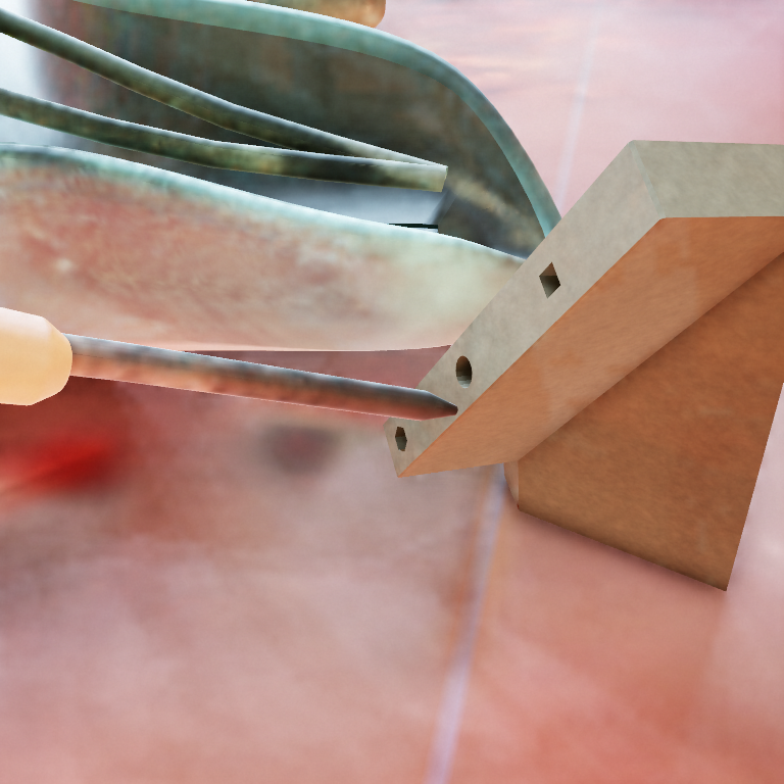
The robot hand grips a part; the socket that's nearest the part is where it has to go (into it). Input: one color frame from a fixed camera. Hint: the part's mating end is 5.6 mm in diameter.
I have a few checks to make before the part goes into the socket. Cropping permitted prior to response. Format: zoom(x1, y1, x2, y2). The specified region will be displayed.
zoom(290, 300, 510, 520)
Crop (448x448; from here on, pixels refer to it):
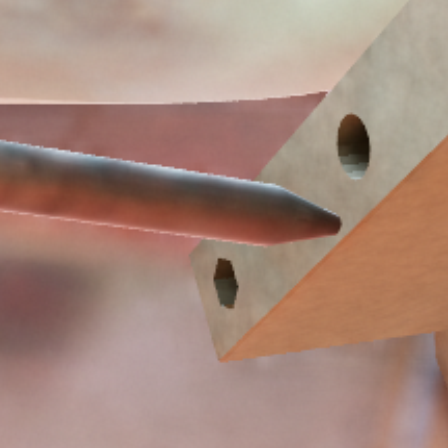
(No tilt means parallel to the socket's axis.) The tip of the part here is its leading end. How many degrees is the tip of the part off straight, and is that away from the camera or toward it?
14°, away from the camera
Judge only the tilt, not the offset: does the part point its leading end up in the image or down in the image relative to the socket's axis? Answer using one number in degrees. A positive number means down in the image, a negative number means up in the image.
12
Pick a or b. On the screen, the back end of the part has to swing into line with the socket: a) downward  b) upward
a
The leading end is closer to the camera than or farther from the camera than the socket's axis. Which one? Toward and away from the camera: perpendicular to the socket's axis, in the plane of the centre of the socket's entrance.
closer
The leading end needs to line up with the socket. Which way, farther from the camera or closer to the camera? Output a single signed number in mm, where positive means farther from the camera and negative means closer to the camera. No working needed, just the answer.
2.8
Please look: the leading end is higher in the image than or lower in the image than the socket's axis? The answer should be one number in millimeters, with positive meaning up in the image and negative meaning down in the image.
-7.1
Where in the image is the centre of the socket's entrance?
(353, 146)
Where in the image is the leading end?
(334, 225)
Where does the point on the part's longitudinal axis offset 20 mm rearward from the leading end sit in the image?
(164, 198)
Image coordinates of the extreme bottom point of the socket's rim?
(356, 179)
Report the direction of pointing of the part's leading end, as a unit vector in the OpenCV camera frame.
[0.77, 0.13, 0.62]
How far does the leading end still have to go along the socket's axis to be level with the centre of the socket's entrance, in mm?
4.4 mm
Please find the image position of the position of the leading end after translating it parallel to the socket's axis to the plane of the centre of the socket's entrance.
(375, 220)
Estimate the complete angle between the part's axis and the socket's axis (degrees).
18
